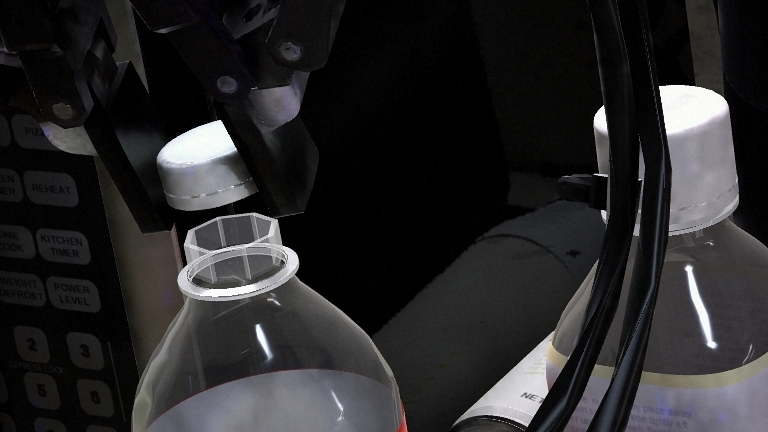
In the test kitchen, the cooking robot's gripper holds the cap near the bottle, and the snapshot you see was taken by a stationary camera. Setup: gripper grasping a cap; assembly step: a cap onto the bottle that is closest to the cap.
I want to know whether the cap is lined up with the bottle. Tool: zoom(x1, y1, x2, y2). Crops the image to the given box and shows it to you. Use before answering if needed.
zoom(160, 120, 330, 290)
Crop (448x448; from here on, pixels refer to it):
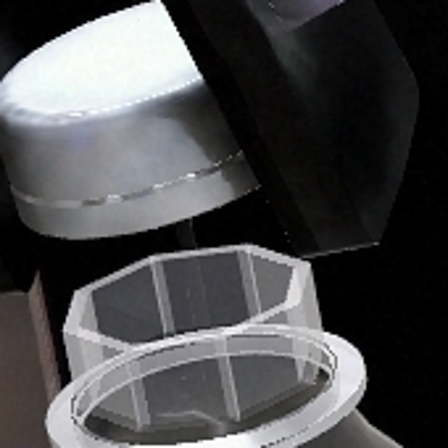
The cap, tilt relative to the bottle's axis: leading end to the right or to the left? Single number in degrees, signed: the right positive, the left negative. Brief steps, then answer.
Leading end at (172, 169)
10 mm back along its center line: (138, 68)
If it were straight, that would be at (152, 66)
The difference has a component of 14.8 px to the left
At about 11.31 px/mm, that's 14.8 / 11.31 = 1.3 mm
Its tail end leans asin(1.3 / 10) = 7° that way, so its leading end points to the right
Final answer: 7
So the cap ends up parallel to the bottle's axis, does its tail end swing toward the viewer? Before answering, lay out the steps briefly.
Leading end at (172, 169)
10 mm back along its center line: (138, 68)
If it were straight, that would be at (152, 66)
The difference has a component of 1.7 px away from the viewer
At about 4.07 px/mm, that's 1.7 / 4.07 = 0.4 mm
Its tail end leans asin(0.4 / 10) = 2° that way, so its leading end points toward the viewer
Final answer: yes
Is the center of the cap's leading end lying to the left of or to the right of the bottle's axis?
right
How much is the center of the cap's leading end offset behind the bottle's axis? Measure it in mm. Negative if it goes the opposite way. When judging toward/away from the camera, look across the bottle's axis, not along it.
4.1
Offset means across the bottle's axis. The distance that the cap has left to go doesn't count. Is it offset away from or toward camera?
Away
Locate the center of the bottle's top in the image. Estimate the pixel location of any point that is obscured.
(185, 295)
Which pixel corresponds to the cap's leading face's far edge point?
(163, 117)
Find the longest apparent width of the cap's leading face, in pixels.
319
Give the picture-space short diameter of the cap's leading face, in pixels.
103
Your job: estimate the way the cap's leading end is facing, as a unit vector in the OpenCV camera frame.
[0.29, 0.89, 0.36]
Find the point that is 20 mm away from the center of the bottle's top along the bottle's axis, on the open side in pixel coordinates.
(146, 90)
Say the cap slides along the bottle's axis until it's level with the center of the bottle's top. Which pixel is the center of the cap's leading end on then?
(192, 276)
